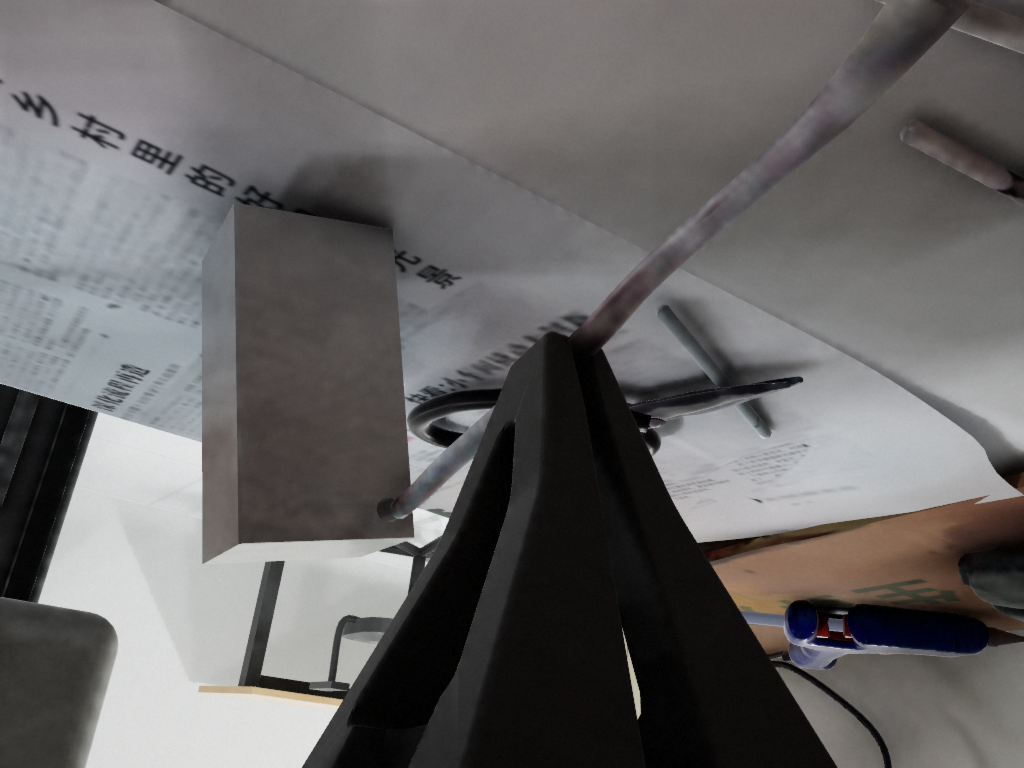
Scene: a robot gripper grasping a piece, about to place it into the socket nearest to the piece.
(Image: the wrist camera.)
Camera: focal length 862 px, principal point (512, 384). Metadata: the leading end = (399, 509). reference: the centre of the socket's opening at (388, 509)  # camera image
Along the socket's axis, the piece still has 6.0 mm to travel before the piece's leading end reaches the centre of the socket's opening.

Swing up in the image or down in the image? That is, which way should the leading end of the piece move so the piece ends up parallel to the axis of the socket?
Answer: Up
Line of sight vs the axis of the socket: 25°
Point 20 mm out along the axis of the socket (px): (424, 494)
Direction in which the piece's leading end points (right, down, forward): [-0.44, 0.43, 0.79]
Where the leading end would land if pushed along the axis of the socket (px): (388, 513)
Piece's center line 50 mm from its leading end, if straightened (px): (508, 462)
